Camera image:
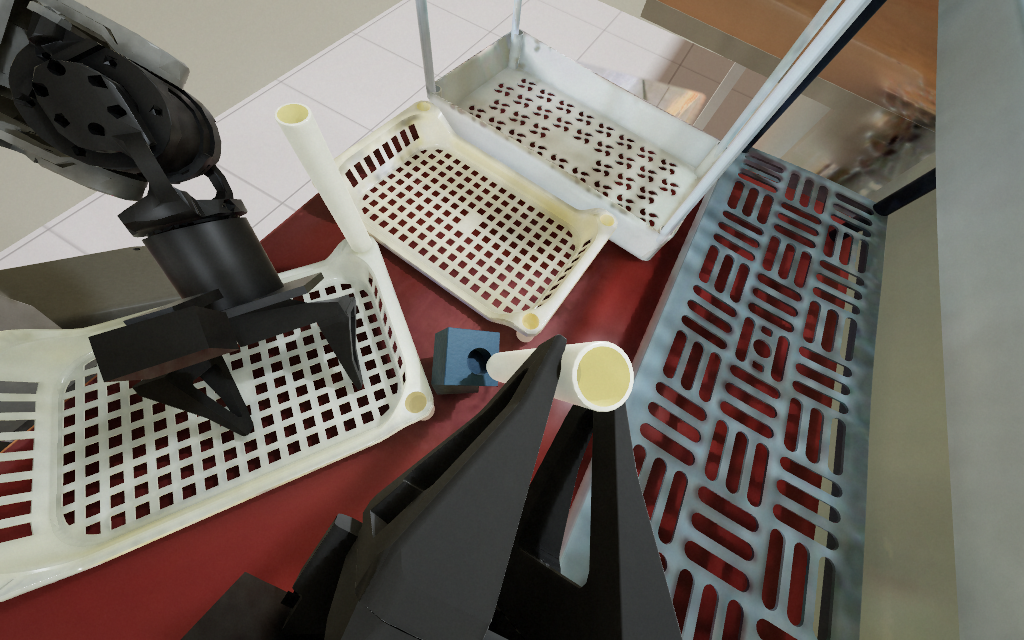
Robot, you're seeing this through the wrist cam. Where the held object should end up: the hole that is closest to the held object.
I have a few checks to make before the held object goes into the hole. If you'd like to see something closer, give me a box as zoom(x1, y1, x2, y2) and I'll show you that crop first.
zoom(420, 310, 540, 430)
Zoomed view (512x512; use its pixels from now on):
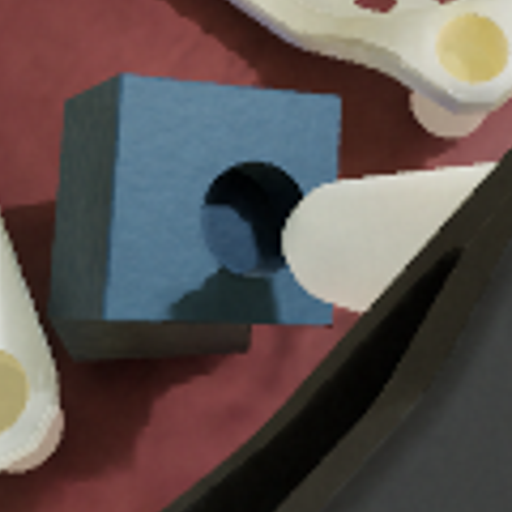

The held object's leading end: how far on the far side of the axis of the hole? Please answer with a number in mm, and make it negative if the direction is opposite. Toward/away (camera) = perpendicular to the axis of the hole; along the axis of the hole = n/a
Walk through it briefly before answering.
Leading end at (326, 240), hole at (255, 218)
Gap along the axis ≈ 24.3 mm
Pushed straight in, it lands at (271, 245)
Its miss has a component of 13.6 px further from the camera
Scale that way ≈ 5.17 px/mm
Offset = 13.6 / 5.17 = 2.6 mm
=> +2.6

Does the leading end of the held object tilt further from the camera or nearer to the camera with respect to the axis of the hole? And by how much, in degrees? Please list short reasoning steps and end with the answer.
If it were straight, the held object would be seen about 24° from end-on
It's seen about 12° from end-on
Its tail end leans 24 - 12 = 12° nearer to the camera, so its leading end points further from the camera
=> 12° further

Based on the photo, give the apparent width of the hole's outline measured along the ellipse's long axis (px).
116

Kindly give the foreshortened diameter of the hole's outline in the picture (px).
108

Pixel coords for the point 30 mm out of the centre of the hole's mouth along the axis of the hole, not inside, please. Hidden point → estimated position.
(323, 210)

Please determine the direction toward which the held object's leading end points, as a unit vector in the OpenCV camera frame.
[-0.26, 0.12, 0.96]

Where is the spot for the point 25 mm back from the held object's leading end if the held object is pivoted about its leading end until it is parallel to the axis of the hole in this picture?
(394, 235)
